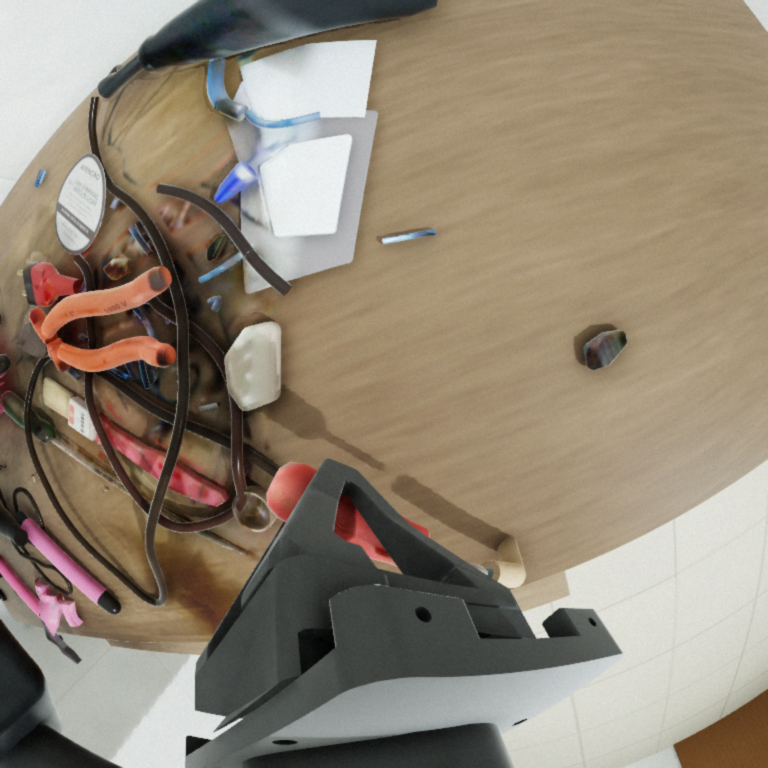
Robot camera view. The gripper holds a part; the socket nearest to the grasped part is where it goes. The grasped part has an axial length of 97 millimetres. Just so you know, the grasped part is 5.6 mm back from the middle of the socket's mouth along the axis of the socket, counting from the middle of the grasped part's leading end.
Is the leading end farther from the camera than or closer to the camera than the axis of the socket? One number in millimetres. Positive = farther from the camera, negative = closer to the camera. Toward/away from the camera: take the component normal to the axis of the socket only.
-2.8
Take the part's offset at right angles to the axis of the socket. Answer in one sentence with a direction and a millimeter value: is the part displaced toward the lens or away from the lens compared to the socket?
It is displaced 2.8 mm toward the lens.
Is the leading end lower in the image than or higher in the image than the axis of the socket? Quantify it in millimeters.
0.1 mm lower
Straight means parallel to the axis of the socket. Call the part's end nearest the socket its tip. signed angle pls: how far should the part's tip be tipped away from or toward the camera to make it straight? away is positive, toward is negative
+20°
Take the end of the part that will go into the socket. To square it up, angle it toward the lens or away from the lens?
Away from the lens
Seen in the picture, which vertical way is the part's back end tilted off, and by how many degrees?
Up, 12°
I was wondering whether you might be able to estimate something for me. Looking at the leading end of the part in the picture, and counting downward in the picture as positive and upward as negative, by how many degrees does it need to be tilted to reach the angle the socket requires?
-12°
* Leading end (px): x=486, y=573
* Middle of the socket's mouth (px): x=488, y=573
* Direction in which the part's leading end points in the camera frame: [0.86, 0.48, 0.16]
